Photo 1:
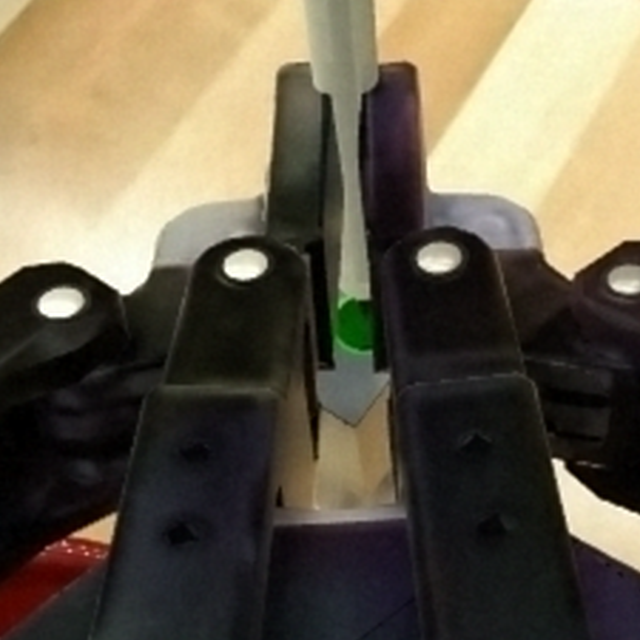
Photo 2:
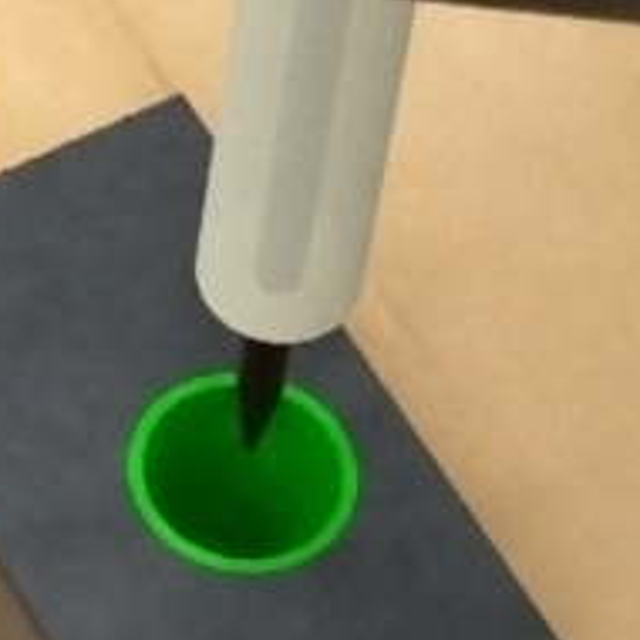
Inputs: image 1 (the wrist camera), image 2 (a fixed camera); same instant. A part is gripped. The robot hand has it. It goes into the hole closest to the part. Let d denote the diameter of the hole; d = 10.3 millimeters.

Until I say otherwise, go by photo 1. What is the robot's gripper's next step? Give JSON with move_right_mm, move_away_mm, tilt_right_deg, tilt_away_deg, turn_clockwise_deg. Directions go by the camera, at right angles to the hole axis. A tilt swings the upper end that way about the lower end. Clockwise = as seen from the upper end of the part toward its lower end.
{"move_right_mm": -0.3, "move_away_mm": 0.0, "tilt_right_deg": 0, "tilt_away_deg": -3, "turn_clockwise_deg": 0}
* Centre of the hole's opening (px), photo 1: (365, 322)
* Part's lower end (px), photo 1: (366, 317)
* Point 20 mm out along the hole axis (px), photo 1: (359, 277)
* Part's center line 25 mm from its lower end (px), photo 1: (360, 251)
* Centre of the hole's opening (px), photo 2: (242, 471)
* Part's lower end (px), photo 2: (250, 444)
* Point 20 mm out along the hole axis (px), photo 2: (296, 266)
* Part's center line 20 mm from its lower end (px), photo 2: (286, 227)
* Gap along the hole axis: 2.3 mm
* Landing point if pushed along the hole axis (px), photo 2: (244, 466)
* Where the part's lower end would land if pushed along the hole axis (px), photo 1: (366, 322)
